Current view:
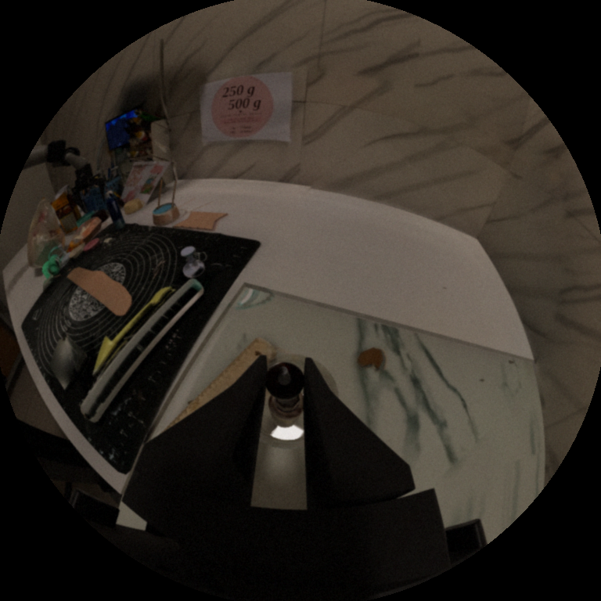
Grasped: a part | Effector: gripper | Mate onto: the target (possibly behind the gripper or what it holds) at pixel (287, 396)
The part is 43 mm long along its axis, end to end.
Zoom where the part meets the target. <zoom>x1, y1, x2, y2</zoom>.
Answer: <zoom>260, 320, 380, 440</zoom>
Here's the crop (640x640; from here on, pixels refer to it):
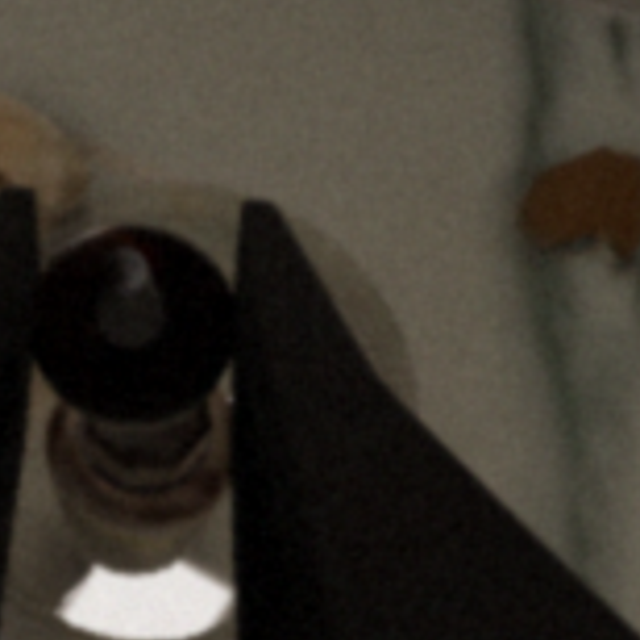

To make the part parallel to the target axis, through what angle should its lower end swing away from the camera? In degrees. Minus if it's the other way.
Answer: -11.1

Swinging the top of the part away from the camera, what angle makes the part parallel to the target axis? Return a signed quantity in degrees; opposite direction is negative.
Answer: 11.1

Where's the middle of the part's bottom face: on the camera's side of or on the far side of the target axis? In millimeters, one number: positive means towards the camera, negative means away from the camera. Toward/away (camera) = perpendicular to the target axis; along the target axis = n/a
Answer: -4.0

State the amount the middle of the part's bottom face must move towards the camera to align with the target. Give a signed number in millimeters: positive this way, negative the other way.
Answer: 4.0
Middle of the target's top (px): (147, 409)
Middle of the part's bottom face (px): (134, 340)

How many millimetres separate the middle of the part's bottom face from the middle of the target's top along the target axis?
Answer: Can't tell exactly when looking along the axis: roughly 10 to 25 mm. A side view would help.
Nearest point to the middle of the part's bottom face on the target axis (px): (149, 376)
